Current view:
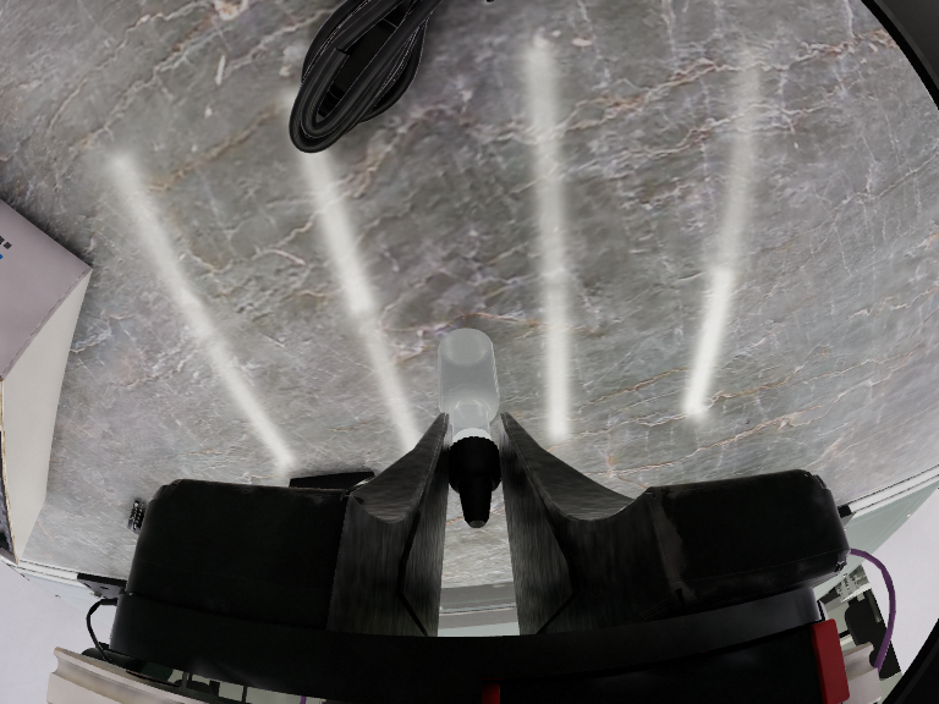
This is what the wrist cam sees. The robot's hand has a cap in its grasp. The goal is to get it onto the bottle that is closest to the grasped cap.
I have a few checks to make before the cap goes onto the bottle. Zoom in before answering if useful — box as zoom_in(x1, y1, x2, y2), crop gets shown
zoom_in(370, 400, 520, 550)
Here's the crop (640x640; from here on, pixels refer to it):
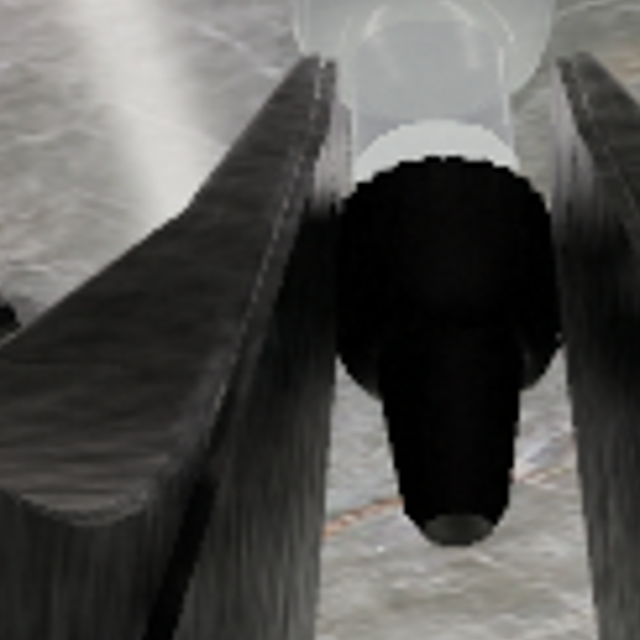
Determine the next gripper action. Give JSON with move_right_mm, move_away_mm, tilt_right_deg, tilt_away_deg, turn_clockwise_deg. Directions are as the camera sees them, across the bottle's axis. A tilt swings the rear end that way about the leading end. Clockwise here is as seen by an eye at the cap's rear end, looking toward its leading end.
{"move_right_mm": -0.3, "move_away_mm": -1.8, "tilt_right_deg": 1, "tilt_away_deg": 2, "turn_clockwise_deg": 0}
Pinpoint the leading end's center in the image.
[443, 223]
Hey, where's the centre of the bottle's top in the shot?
[435, 172]
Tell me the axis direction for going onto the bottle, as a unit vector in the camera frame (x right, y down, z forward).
[-0.05, -0.66, 0.75]
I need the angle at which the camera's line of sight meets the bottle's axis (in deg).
52
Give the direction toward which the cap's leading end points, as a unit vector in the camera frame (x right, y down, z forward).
[-0.03, -0.63, 0.78]
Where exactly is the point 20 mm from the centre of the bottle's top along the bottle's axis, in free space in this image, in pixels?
[451, 409]
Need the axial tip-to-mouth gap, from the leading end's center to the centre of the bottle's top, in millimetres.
3.3
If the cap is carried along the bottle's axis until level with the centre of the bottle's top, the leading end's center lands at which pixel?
[440, 187]
